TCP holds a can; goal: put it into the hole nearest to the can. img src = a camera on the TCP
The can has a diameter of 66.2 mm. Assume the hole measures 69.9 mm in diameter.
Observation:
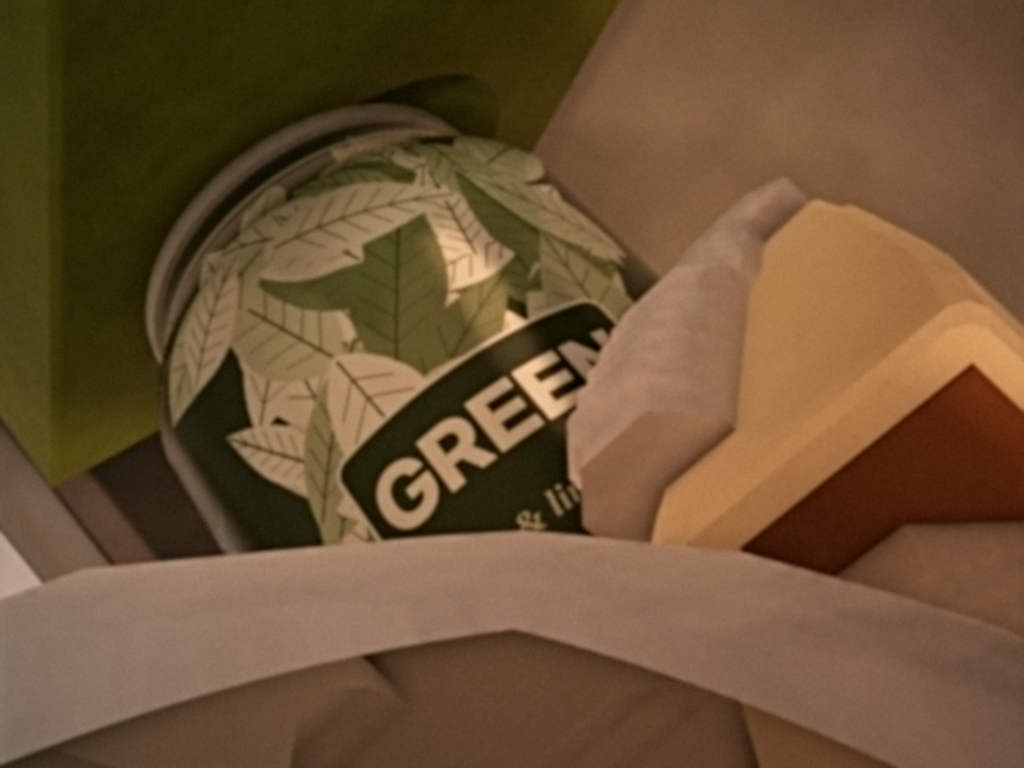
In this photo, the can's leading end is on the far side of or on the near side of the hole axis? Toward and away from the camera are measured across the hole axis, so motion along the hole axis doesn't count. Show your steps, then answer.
Leading end at (322, 261), hole at (334, 229)
Gap along the axis ≈ 10.4 mm
Pushed straight in, it lands at (280, 208)
Its miss has a component of 49.3 px to the near side
Scale that way ≈ 2.41 px/mm
Offset = 49.3 / 2.41 = 20.5 mm
Final answer: Near side
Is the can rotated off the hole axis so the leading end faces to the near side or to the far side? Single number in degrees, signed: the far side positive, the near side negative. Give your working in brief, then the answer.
If it were straight, the can would be seen about 70° from end-on
It's seen about 51° from end-on
Its tail end leans 70 - 51 = 19° to the near side, so its leading end points to the far side
Final answer: 19
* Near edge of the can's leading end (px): (234, 154)
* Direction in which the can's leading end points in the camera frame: [-0.57, -0.68, 0.47]
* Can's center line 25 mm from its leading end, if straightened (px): (426, 392)
